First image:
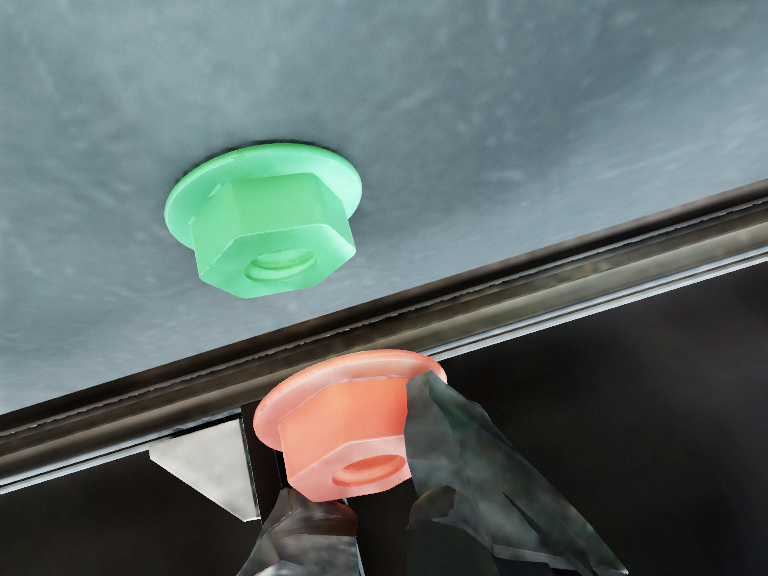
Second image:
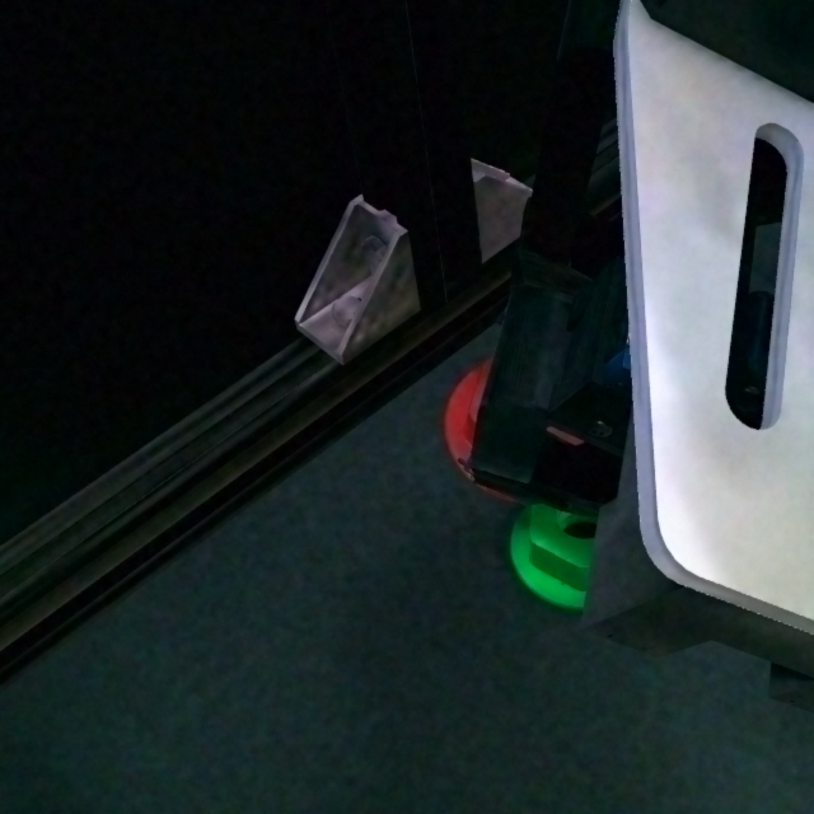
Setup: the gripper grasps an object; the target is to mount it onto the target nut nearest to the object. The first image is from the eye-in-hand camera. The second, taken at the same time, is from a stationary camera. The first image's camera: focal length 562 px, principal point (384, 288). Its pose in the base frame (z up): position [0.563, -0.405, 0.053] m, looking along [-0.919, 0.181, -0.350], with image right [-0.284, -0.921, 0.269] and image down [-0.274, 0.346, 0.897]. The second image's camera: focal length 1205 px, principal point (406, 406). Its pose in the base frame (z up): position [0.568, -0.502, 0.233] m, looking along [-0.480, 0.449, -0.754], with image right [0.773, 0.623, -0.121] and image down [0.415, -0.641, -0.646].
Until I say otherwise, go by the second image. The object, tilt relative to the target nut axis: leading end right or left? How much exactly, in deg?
9° left
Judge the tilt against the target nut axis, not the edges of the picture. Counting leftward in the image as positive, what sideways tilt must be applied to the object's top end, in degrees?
9°
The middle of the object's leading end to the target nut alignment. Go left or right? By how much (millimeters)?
11.7 mm right
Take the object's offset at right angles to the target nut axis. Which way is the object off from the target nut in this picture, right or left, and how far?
Left, 11.7 mm
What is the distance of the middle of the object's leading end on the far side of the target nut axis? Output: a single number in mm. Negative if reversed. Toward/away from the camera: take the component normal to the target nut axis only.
6.2
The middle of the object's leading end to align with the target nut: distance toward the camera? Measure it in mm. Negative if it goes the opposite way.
6.2
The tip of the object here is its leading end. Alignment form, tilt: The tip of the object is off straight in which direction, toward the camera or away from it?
The tip is off straight by 12° away from the camera.
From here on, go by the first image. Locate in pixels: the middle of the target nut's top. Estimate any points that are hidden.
(281, 266)
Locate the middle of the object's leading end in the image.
(351, 401)
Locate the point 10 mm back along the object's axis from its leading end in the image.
(365, 455)
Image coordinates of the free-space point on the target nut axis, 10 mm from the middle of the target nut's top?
(293, 320)
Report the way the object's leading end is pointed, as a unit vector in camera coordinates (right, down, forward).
[-0.26, -0.77, 0.58]
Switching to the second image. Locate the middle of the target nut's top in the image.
(584, 514)
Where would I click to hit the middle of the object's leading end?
(525, 429)
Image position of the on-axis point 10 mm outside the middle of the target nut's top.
(583, 488)
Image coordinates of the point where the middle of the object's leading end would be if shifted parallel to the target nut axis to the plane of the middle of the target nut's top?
(530, 494)
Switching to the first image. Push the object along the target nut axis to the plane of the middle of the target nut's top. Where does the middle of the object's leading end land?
(321, 284)
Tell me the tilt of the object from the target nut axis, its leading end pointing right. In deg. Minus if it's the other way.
1
